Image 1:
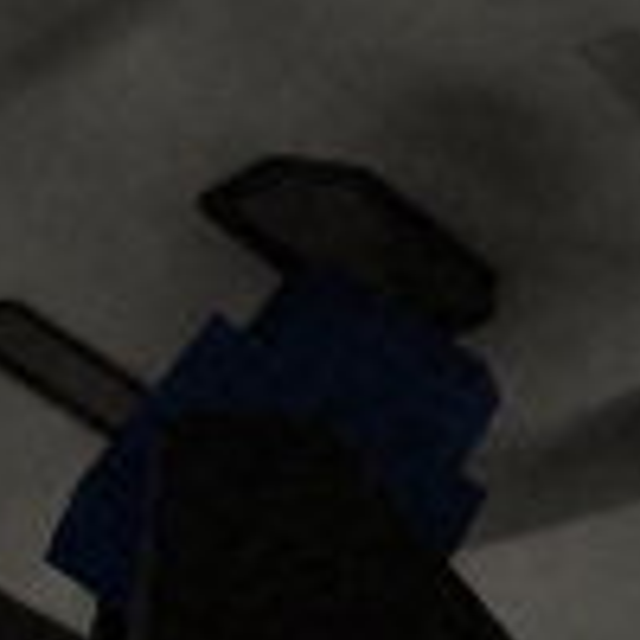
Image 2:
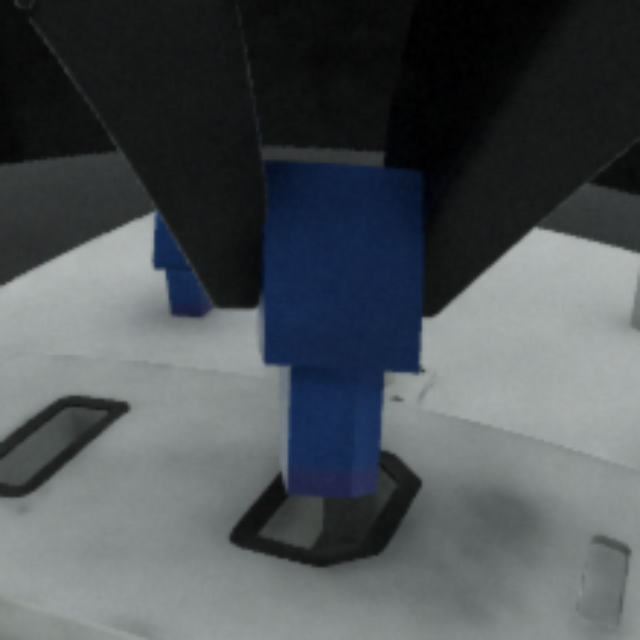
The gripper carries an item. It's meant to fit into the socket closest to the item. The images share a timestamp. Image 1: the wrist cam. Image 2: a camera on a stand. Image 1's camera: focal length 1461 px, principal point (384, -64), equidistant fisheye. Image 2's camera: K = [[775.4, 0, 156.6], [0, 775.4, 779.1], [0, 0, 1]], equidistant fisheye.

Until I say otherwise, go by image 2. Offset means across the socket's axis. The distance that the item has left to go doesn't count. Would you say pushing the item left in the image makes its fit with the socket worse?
Yes
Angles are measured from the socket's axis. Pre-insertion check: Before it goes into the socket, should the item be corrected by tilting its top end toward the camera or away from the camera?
Its top end should be tilted 19° toward the camera.
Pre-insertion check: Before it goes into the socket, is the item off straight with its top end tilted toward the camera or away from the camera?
Its top end is tilted 19° away from the camera.
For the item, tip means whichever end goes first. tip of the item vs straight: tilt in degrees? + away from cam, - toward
-19°
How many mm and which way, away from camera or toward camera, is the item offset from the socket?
4.1 mm toward the camera.
